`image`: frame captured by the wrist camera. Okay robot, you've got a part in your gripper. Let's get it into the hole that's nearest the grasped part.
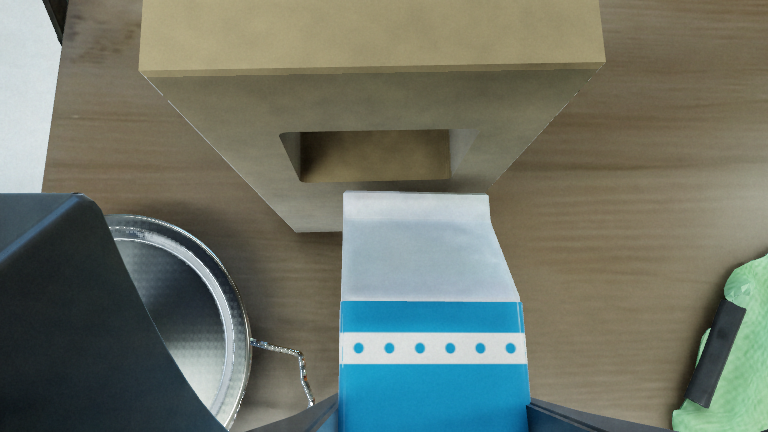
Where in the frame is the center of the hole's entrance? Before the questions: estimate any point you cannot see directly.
(377, 159)

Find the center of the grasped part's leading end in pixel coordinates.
(416, 191)

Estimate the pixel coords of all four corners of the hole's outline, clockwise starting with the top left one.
(273, 132), (481, 127), (451, 179), (301, 182)

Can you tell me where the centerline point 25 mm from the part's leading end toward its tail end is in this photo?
(419, 287)

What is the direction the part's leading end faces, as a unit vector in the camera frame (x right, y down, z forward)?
[-0.01, -0.96, 0.26]

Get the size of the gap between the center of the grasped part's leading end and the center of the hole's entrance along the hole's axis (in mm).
3.8

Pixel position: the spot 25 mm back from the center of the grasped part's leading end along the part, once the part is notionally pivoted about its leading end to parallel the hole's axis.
(420, 288)

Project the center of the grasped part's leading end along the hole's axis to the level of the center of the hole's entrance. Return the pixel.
(415, 177)

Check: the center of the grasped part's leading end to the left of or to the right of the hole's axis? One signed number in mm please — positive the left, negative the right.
-9.2

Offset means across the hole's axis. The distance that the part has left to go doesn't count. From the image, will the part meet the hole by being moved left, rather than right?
Yes

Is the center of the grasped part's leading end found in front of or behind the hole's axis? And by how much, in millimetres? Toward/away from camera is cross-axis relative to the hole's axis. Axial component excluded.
17.2 mm behind

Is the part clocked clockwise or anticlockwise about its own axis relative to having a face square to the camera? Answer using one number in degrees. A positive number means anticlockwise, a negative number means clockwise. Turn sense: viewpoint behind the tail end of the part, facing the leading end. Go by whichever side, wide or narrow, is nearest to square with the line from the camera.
-8

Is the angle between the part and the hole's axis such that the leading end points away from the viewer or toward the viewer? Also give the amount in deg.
5° away

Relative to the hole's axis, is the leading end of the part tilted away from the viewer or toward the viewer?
away

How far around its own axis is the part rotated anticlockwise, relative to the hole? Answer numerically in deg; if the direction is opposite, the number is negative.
-3
